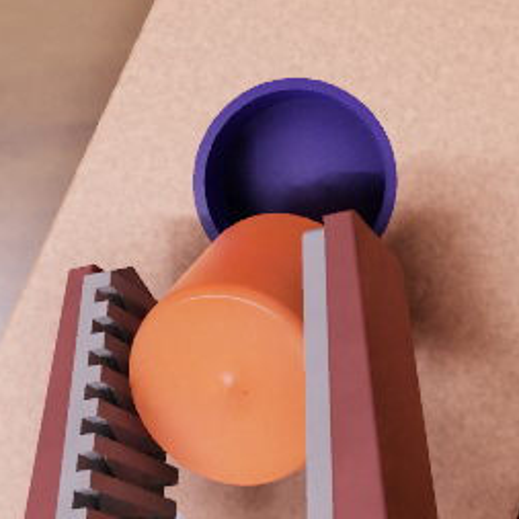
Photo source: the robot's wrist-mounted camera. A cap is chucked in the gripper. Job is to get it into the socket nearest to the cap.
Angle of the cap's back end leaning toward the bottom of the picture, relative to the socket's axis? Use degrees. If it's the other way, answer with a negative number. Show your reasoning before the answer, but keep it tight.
Leading end at [285, 302]
20 mm back along its center line: [239, 370]
If it were straight, that would be at [262, 320]
The difference has a component of 52.1 px toward the bottom of the picture
At about 8.24 px/mm, that's 52.1 / 8.24 = 6.3 mm
Its back end leans asin(6.3 / 20) = 18° that way, so its leading end points toward the top of the picture
So: +18
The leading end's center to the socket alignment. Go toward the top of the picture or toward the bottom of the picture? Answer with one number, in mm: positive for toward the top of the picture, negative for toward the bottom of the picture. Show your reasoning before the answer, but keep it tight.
Leading end at [285, 302], socket at [294, 180]
Gap along the axis ≈ 5.1 mm
Pushed straight in, it lands at [290, 299]
Its miss has a component of 118.8 px toward the bottom of the picture
Scale that way ≈ 6.75 px/mm
Offset = 118.8 / 6.75 = 17.6 mm
So: +17.6
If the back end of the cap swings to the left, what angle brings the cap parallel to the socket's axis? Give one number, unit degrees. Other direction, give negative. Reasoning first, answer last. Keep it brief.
Leading end at [285, 302]
20 mm back along its center line: [239, 370]
If it were straight, that would be at [262, 320]
The difference has a component of 23.8 px to the left
At about 7.86 px/mm, that's 23.8 / 7.86 = 3.0 mm
Its back end leans asin(3.0 / 20) = 9° that way, so its leading end points to the right
So: -9
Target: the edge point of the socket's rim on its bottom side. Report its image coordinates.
[293, 274]
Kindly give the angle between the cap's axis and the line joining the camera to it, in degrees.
30 deg
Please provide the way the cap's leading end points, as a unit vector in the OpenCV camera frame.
[0.22, -0.17, 0.96]
